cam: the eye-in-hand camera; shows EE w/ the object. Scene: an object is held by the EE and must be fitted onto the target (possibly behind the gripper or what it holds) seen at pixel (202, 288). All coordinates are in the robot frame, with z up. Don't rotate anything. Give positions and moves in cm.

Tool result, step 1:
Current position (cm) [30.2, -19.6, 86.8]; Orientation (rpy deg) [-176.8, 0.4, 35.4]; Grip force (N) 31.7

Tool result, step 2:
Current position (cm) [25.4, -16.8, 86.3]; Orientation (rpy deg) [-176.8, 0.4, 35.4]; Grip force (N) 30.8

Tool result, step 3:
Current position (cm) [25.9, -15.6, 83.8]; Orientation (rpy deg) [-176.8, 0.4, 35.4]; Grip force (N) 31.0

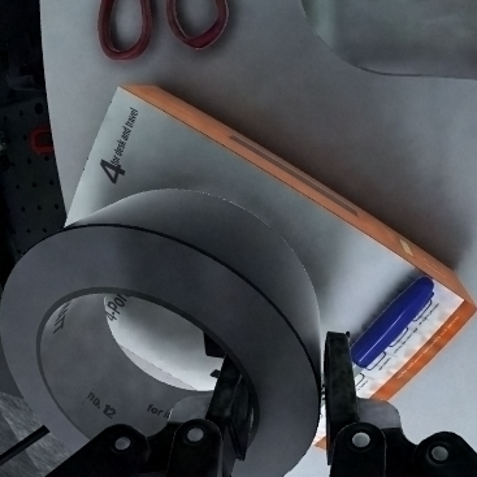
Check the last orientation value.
[-176.8, 0.4, 35.4]
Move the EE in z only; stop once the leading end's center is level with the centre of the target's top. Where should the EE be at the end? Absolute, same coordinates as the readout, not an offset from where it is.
[25.9, -15.6, 81.8]
